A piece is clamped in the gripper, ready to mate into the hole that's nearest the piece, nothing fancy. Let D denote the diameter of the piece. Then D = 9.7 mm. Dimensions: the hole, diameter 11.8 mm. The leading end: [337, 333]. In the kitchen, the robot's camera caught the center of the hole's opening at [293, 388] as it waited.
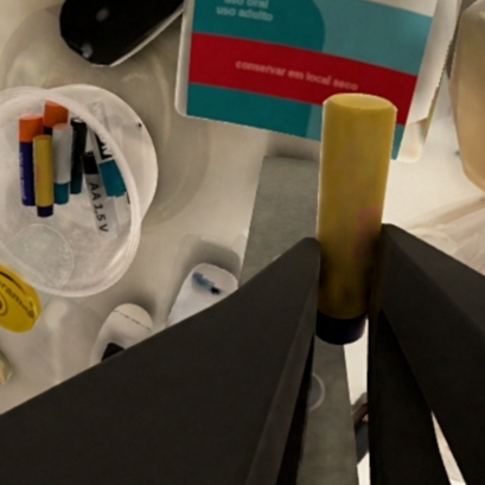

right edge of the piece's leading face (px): [361, 336]
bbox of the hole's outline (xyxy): [265, 367, 321, 410]
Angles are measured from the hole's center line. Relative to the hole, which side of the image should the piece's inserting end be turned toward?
Left
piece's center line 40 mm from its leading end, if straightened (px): [387, 116]
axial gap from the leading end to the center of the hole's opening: 18.2 mm
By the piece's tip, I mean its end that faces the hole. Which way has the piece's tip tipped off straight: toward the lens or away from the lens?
Away from the lens, by 2°.
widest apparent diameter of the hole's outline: 56 px
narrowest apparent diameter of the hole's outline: 42 px
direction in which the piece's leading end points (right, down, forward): [-0.05, 0.80, 0.60]
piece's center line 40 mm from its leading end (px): [359, 114]
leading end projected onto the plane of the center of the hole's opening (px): [322, 395]
